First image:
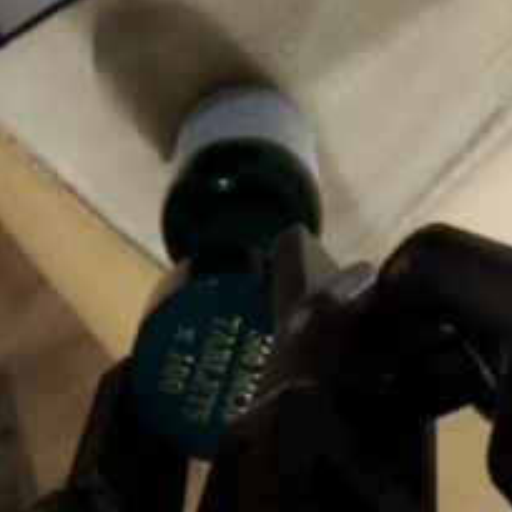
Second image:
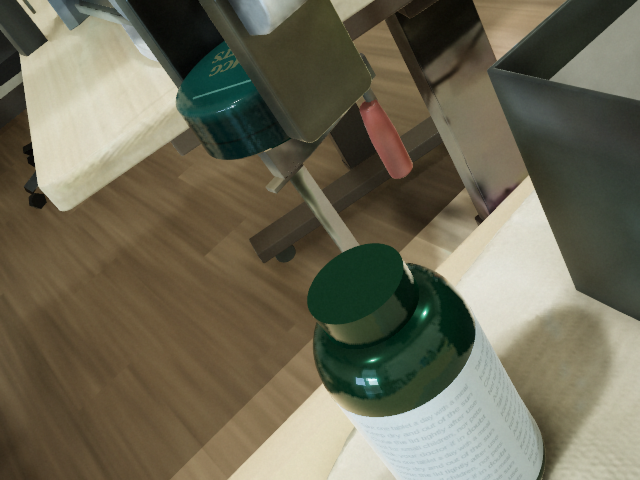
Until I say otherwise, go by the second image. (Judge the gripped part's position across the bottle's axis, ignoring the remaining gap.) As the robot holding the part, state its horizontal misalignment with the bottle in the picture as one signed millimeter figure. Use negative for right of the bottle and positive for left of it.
-8 mm
